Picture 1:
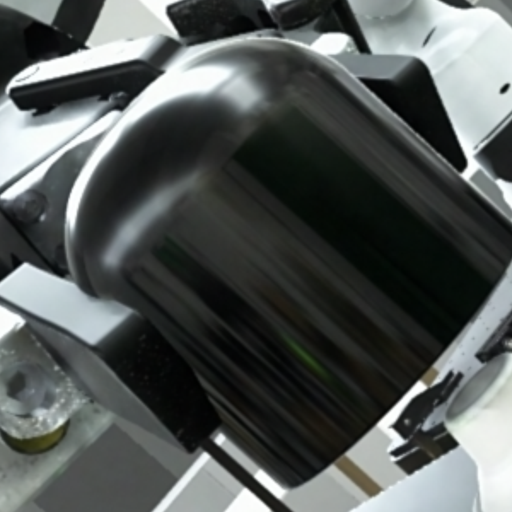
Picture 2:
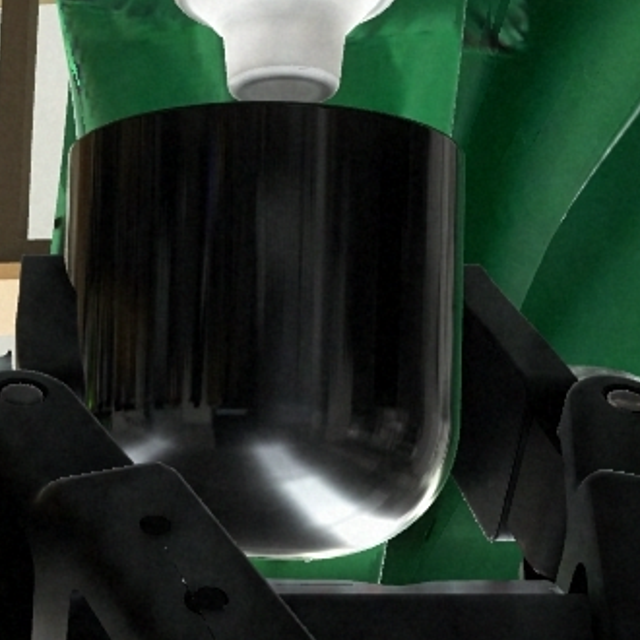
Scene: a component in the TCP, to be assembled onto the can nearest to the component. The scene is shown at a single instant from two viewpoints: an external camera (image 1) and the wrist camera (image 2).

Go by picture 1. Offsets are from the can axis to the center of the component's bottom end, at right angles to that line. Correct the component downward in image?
No
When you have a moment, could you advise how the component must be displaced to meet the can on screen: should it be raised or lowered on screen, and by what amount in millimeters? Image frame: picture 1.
Raised, 4.4 mm
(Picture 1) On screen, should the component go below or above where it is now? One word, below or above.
above
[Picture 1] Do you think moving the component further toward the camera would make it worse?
No
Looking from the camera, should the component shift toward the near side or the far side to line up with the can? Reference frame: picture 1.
Near side
